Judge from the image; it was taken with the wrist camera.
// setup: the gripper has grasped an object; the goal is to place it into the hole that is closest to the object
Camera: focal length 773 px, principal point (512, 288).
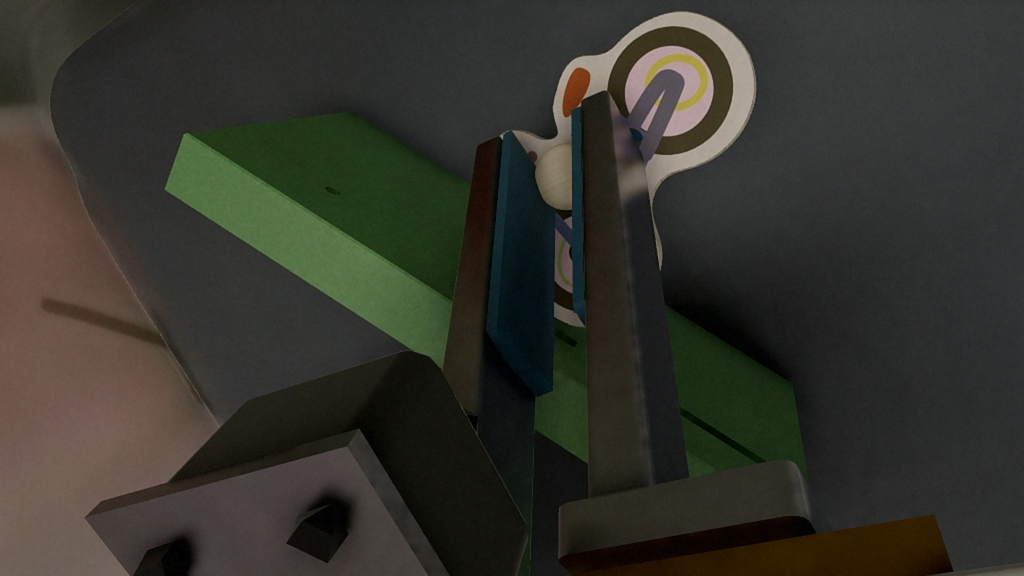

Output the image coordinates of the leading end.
(553, 314)
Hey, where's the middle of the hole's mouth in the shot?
(520, 309)
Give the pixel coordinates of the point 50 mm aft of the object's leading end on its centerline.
(672, 120)
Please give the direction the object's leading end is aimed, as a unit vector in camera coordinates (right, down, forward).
[-0.48, 0.82, 0.32]
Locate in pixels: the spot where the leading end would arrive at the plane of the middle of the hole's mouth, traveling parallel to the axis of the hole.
(545, 328)
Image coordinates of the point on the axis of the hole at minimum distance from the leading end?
(528, 296)
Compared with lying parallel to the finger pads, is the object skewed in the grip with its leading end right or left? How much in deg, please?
left, 51 degrees
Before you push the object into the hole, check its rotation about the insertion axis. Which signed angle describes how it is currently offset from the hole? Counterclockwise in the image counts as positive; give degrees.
-8°
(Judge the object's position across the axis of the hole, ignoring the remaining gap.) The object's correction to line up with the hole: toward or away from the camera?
Away
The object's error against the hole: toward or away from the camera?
Toward
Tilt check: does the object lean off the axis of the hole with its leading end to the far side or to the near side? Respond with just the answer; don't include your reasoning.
near side
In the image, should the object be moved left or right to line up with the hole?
Left
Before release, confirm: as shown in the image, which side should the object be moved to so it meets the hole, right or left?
Left
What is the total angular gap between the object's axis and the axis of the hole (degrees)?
3 degrees
